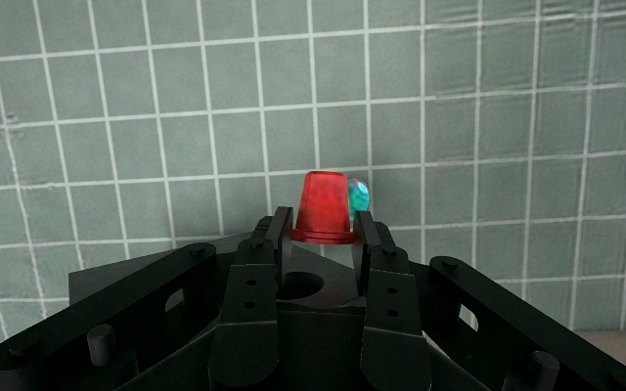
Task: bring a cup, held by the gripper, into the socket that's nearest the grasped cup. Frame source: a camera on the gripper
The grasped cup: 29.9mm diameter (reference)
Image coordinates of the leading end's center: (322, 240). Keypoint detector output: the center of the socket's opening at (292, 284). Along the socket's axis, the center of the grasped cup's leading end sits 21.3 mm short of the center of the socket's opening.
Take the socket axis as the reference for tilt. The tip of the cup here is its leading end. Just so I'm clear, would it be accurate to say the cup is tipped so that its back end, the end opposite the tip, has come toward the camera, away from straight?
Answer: No

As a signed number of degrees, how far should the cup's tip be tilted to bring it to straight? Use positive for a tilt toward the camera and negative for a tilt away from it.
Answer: -11°

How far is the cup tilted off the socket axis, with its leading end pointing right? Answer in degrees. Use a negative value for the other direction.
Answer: -7

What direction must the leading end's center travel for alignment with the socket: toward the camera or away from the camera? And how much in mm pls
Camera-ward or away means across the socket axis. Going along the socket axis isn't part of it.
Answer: away, 1.3 mm

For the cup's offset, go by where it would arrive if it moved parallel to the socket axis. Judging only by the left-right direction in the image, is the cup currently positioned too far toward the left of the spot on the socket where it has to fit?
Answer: No

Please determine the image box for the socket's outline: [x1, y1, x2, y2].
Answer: [259, 271, 324, 299]

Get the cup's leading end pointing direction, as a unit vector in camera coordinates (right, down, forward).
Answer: [-0.06, 1.00, -0.02]

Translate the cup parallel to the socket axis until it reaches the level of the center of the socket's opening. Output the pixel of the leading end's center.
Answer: (324, 283)

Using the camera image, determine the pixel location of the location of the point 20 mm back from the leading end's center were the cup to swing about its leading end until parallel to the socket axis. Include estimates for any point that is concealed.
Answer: (319, 198)
